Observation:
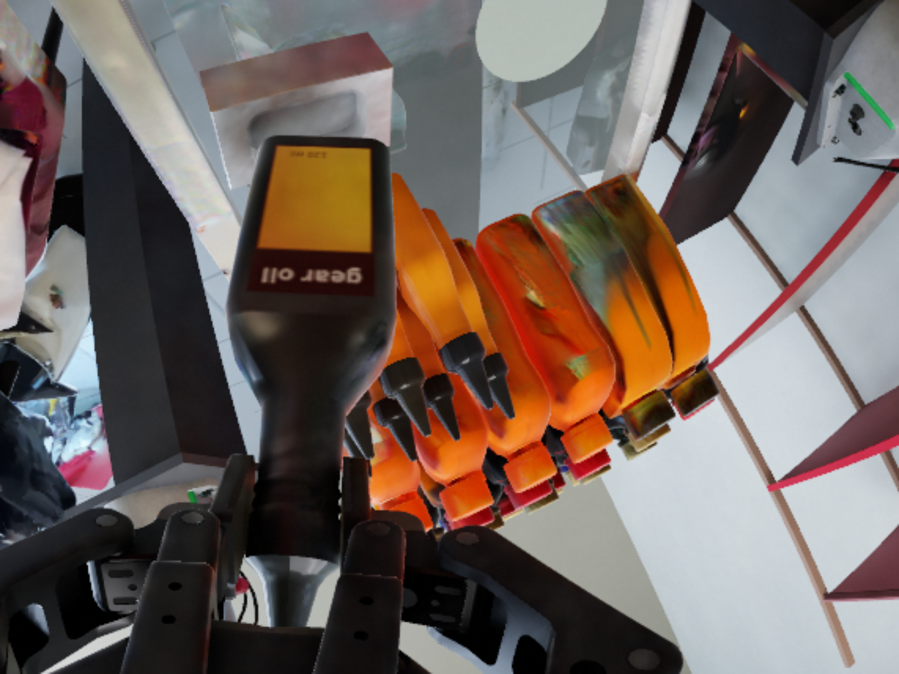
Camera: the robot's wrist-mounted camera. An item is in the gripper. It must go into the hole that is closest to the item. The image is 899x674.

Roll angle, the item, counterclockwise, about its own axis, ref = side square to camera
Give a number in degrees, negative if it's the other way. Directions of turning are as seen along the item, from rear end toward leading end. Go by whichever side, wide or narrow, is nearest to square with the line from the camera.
+4
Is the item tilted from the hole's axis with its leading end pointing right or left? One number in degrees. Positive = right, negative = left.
+18
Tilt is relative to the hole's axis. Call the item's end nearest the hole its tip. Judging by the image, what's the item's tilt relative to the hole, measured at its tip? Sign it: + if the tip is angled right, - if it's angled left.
18°
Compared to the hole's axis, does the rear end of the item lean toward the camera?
yes
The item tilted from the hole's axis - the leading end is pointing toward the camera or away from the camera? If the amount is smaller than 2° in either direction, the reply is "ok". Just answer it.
away
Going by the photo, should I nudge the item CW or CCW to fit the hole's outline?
Nudge it 4° CCW.
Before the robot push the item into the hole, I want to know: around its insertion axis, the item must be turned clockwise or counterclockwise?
Counterclockwise
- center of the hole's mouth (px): (308, 129)
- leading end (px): (324, 163)
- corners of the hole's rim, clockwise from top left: (243, 116), (366, 85), (366, 141), (255, 171)
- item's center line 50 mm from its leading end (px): (317, 243)
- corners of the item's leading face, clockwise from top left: (261, 132), (388, 137), (383, 193), (266, 189)
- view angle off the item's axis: 38°
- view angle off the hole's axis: 43°
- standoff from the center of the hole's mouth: 2.5 cm
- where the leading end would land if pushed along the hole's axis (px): (308, 130)
